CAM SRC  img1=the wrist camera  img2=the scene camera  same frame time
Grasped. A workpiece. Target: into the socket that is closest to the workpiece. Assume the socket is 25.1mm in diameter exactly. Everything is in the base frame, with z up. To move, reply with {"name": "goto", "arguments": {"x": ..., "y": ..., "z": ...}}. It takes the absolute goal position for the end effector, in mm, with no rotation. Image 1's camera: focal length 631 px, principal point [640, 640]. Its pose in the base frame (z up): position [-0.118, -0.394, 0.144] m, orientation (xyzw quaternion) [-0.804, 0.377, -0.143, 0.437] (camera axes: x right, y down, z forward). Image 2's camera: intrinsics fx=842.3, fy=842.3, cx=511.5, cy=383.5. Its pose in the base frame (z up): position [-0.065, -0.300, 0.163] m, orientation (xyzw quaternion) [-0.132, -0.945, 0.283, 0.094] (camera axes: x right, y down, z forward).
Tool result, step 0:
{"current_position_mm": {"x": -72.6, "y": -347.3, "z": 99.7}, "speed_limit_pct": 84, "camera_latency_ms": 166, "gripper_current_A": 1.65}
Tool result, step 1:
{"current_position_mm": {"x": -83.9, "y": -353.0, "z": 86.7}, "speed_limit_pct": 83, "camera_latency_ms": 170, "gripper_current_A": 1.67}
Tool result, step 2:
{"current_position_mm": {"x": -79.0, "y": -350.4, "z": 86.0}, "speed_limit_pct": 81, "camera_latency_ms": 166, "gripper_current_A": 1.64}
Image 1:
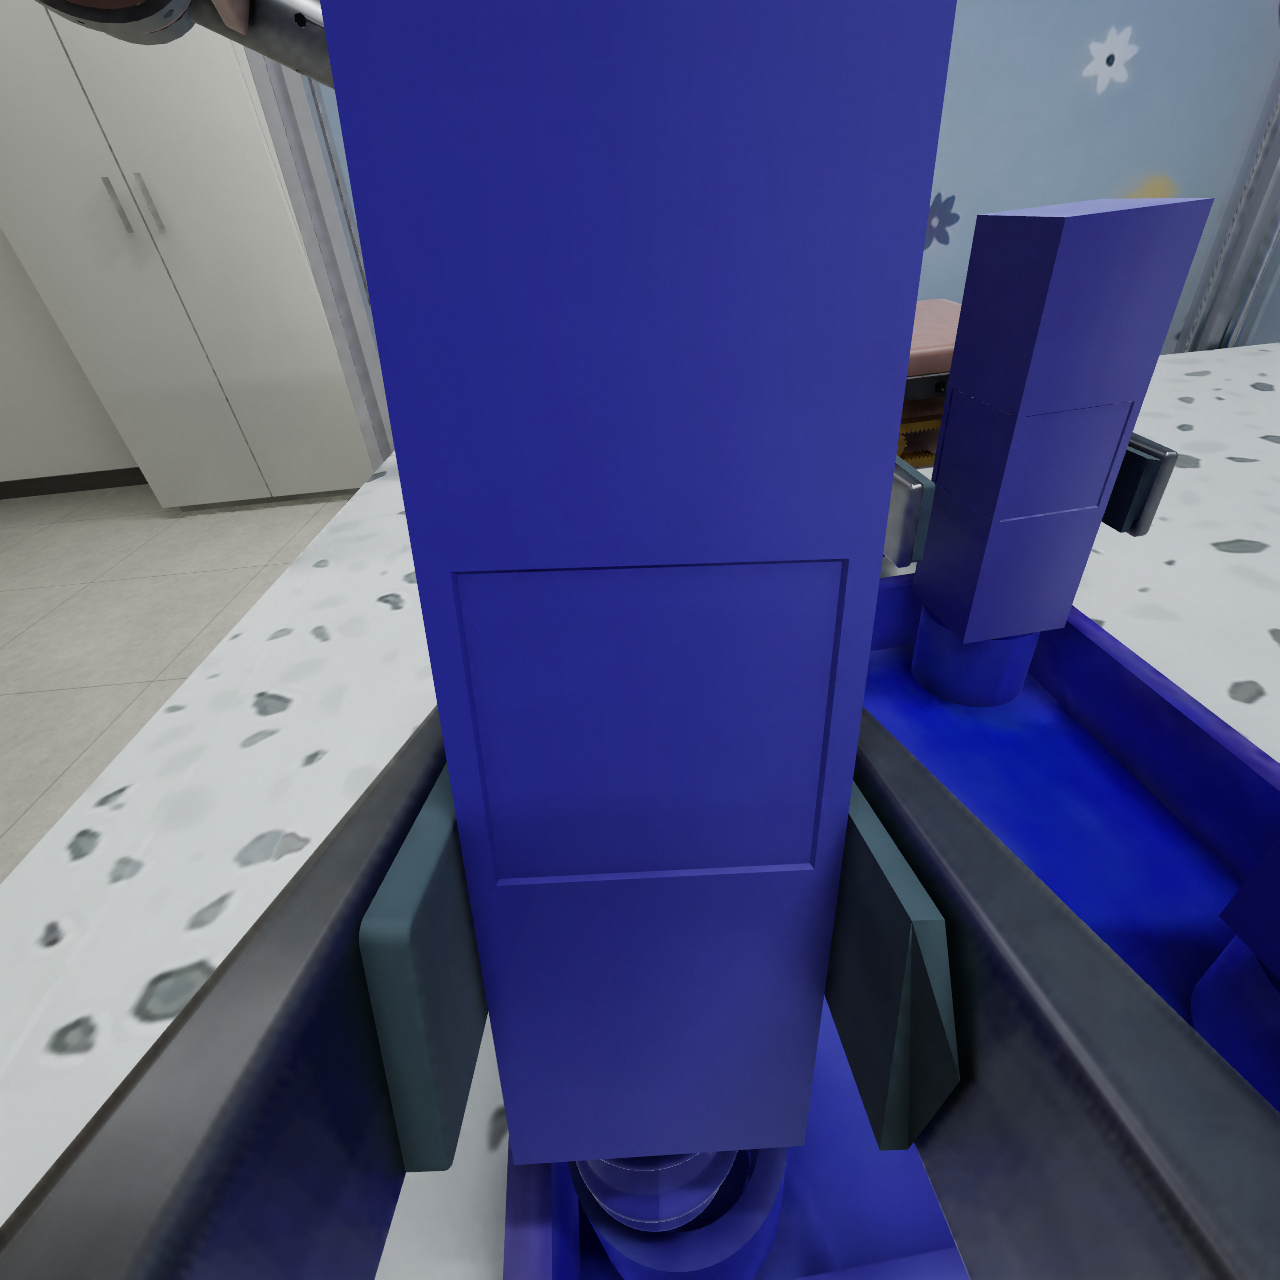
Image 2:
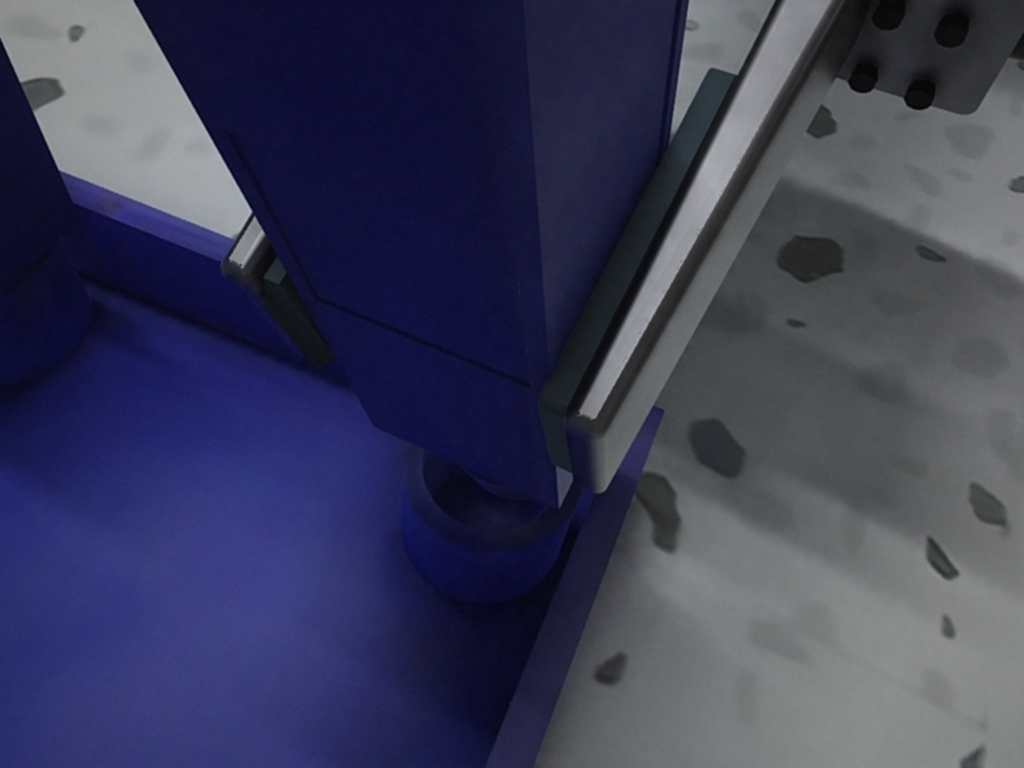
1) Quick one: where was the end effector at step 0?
{"x": -72.6, "y": -347.3, "z": 99.7}
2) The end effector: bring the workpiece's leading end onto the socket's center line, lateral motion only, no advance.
{"name": "goto", "arguments": {"x": -74.1, "y": -349.8, "z": 86.0}}
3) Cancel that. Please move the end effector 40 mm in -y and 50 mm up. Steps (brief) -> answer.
Now at {"x": -79.0, "y": -350.4, "z": 86.0}
Move by {"x": 0.0, "y": -40.0, "z": 50.0}
x: -79.0 + 0.0 = -79.0
y: -350.4 - 40.0 = -390.4
z: 86.0 + 50.0 = 136.0
Final answer: {"name": "goto", "arguments": {"x": -79.0, "y": -390.4, "z": 136.0}}
